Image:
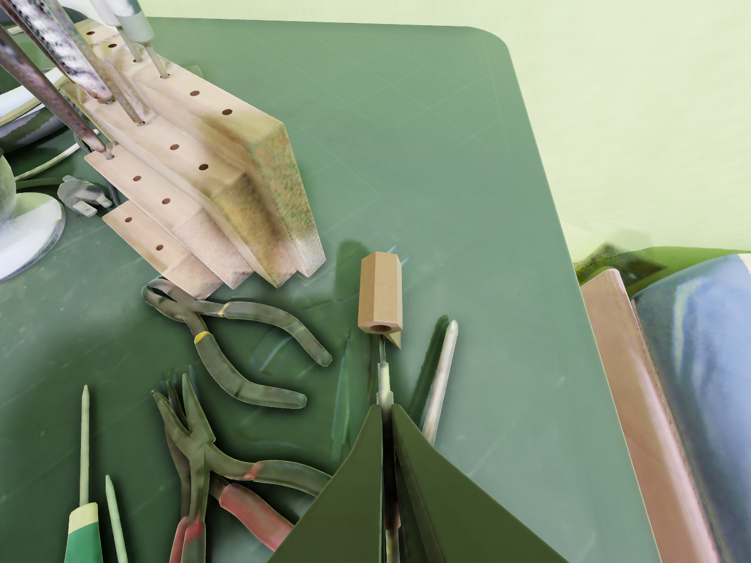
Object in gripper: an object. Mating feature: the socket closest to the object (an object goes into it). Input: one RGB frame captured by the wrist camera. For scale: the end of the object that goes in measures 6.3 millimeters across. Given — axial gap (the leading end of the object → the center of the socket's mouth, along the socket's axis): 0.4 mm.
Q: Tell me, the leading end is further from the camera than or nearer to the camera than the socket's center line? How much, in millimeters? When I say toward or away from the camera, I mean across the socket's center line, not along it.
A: further, 7.7 mm

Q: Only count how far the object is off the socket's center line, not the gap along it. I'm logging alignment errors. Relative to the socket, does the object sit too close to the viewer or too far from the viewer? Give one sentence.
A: It sits too far from the viewer.

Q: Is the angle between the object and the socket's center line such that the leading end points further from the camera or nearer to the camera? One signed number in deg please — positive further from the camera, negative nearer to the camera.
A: 2

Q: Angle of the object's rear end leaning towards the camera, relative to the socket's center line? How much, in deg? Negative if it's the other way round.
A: 2

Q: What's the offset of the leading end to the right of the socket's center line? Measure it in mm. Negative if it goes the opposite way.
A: 0.5

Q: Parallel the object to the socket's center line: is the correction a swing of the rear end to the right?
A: no
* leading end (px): (381, 334)
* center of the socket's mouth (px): (380, 328)
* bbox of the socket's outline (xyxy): [369, 324, 391, 331]
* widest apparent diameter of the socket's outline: 23 px
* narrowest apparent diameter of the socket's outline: 7 px
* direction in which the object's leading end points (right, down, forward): [-0.04, -0.88, 0.48]
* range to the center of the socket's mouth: 11.2 cm
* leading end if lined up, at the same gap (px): (380, 329)
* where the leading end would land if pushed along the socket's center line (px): (381, 334)
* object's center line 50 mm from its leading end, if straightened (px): (379, 477)
